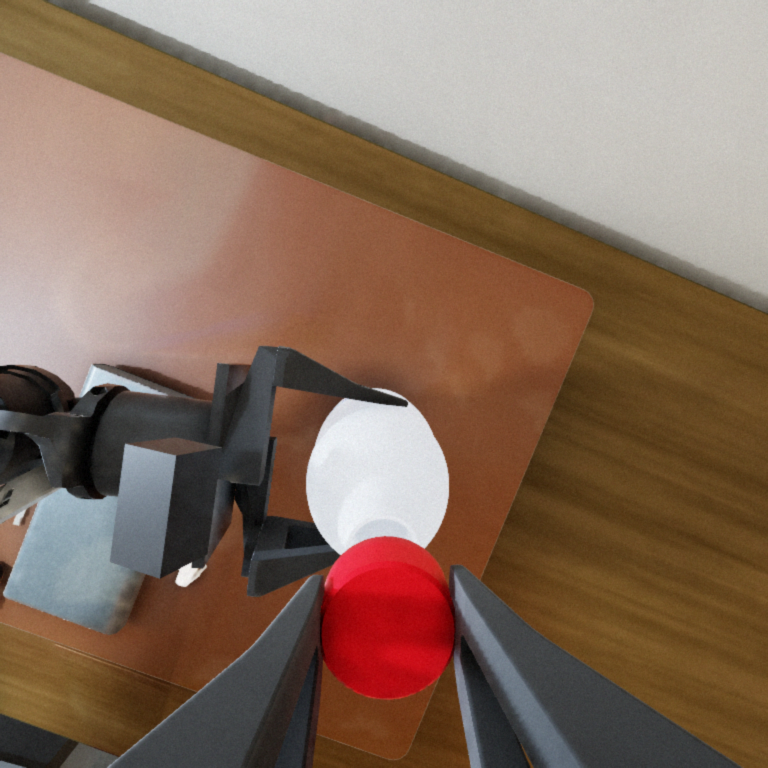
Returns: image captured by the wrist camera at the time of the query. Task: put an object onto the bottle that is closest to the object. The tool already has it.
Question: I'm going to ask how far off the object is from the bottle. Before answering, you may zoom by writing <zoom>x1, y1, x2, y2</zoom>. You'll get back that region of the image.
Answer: <zoom>290, 440, 570, 720</zoom>
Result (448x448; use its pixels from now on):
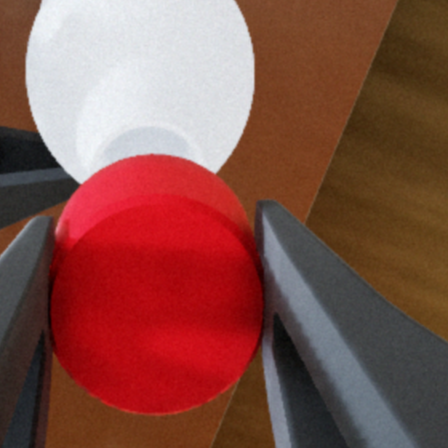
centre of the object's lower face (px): (153, 251)
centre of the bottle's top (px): (148, 179)
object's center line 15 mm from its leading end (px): (157, 307)
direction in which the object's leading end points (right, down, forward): [-0.03, -0.03, 1.00]

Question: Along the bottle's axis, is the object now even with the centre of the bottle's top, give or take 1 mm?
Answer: no
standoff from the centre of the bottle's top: 35.4 mm
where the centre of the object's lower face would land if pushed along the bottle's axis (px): (147, 164)
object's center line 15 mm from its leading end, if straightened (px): (157, 307)

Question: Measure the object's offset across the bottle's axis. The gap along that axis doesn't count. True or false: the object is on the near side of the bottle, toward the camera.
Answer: True

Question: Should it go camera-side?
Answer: No.
